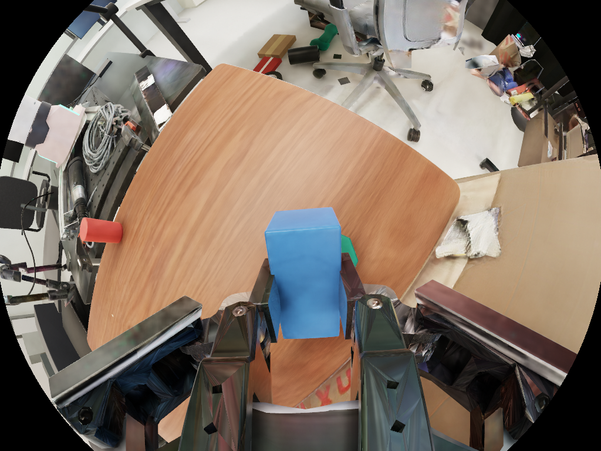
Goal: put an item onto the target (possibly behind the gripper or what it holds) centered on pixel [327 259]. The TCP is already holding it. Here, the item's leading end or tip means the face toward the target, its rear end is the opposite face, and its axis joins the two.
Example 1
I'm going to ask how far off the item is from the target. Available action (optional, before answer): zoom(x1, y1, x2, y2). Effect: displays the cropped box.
zoom(220, 160, 380, 320)
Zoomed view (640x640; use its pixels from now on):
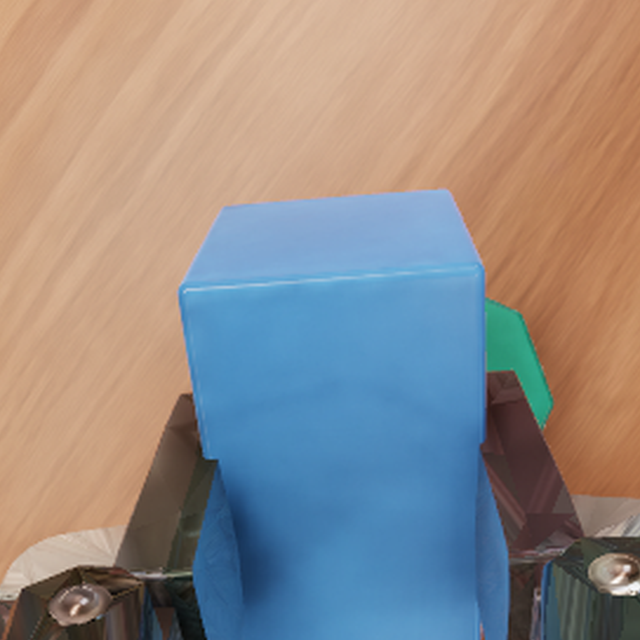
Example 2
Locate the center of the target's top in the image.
(429, 399)
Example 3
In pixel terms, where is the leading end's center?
(351, 406)
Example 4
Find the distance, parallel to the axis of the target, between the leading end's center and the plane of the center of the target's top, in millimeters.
Unclear when looking along the axis: about 16 to 30 mm. A look from the side would help.
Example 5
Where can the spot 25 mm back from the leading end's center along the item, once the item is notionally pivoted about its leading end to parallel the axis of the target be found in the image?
(320, 424)
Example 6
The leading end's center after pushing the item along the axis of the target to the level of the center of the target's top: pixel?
(367, 397)
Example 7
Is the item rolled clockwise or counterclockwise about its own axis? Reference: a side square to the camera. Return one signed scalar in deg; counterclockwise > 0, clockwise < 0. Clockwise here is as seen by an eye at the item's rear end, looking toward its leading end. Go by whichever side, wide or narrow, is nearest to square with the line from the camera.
3.4
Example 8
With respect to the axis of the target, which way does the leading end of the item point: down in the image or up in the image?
up
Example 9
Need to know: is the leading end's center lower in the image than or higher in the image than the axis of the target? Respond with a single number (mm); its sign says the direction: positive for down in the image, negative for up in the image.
-0.3
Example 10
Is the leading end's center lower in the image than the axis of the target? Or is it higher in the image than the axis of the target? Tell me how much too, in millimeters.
higher, 0.3 mm
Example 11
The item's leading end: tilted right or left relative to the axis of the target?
left
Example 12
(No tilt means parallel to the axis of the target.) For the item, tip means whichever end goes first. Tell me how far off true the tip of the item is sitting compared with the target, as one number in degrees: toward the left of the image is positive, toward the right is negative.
7.2°
